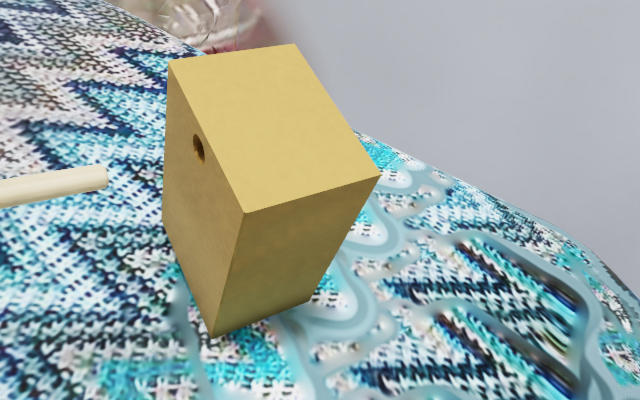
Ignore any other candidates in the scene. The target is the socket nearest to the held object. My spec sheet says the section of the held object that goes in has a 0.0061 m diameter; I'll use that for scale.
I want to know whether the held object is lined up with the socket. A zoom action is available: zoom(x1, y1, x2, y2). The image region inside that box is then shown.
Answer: zoom(0, 70, 270, 340)
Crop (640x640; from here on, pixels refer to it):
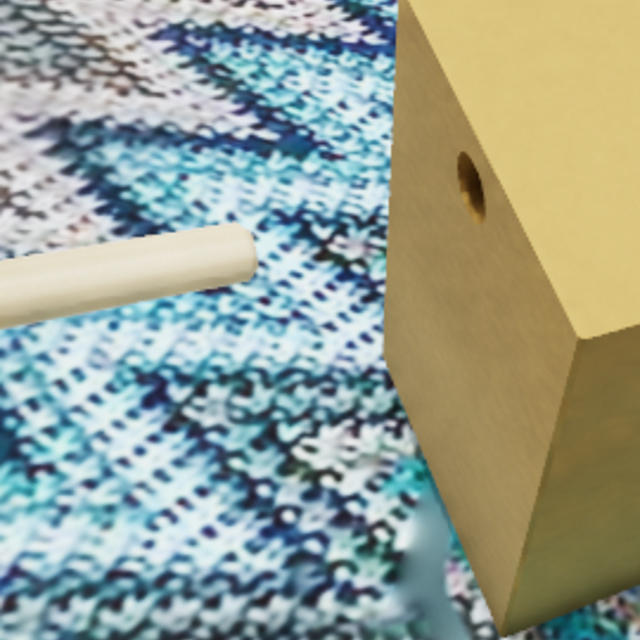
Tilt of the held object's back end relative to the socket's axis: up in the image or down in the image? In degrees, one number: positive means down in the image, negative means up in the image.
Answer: -2
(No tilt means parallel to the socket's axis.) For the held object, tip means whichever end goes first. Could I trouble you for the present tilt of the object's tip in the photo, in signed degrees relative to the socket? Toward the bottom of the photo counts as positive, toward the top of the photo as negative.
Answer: +2°
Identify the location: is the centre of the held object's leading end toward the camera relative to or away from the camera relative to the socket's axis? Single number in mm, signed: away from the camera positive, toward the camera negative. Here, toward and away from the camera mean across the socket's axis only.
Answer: -4.3
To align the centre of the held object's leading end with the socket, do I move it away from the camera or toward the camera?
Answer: Away
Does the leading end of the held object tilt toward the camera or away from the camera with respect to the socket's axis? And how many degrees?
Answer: Away, 2 degrees
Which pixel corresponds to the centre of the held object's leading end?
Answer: [252, 249]
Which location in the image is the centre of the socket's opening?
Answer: [471, 189]
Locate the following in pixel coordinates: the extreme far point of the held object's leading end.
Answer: [247, 250]
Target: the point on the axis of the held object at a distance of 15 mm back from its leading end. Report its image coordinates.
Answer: [86, 279]
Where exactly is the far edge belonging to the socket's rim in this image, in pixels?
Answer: [460, 191]
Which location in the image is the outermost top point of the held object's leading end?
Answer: [246, 220]
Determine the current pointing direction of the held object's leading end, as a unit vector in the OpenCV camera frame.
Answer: [0.84, -0.21, 0.50]
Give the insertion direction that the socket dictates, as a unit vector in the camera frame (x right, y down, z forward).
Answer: [0.85, -0.25, 0.46]
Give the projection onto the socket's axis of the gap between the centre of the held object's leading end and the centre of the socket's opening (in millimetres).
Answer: 24.5 mm
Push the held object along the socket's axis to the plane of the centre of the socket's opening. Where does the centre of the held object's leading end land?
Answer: [485, 198]
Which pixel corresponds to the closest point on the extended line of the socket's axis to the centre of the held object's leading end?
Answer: [243, 238]
